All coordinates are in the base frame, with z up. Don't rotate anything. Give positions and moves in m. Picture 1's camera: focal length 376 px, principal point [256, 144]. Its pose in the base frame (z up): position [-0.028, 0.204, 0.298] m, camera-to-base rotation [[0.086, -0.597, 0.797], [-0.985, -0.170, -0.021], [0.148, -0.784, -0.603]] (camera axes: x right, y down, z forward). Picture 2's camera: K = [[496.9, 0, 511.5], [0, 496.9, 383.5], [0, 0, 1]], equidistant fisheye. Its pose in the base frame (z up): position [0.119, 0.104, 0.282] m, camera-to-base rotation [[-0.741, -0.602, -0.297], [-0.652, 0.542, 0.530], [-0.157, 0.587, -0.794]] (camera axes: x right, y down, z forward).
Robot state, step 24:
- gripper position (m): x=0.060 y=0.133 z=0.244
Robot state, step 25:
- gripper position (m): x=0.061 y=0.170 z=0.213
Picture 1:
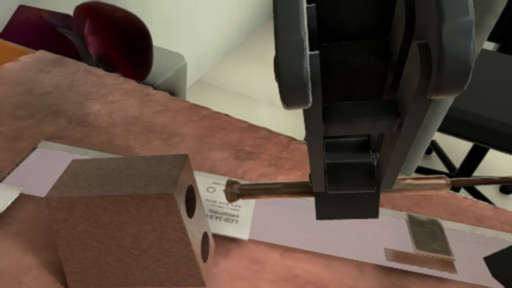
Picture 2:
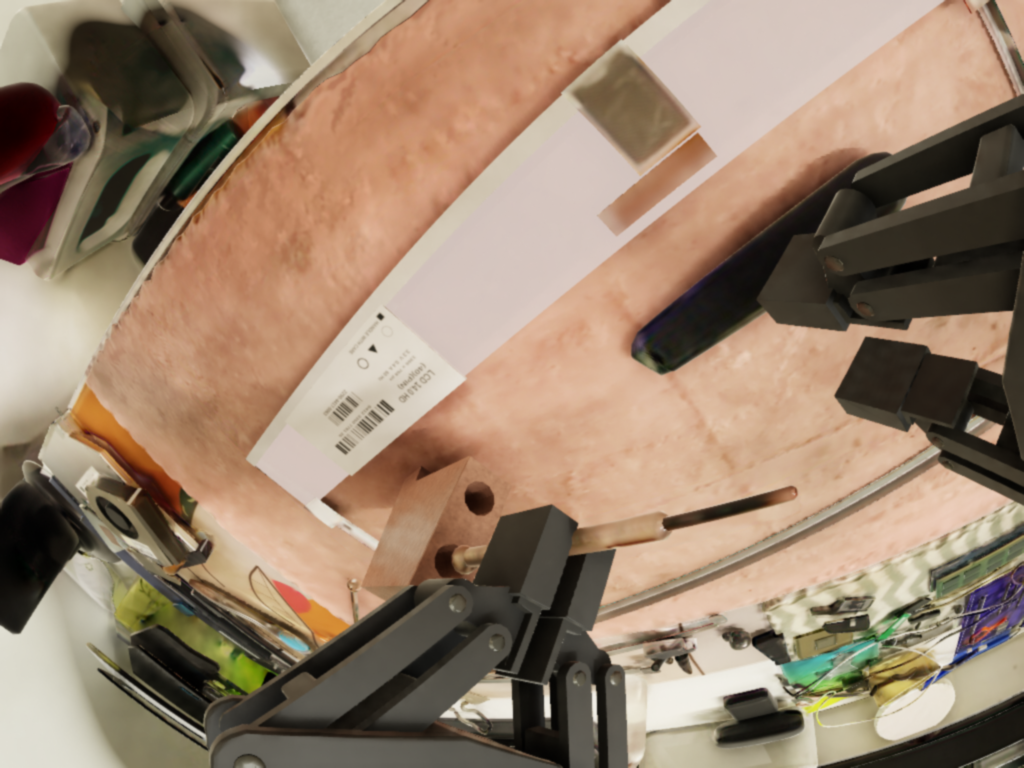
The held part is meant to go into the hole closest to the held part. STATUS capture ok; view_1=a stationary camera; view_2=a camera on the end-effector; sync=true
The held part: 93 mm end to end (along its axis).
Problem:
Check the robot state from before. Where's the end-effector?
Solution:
x=0.061 y=0.170 z=0.213
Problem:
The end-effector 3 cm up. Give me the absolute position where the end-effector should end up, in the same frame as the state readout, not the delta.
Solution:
x=0.061 y=0.170 z=0.243
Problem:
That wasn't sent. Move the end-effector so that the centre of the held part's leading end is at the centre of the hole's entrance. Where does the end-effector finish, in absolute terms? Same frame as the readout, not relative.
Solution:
x=0.058 y=0.181 z=0.208
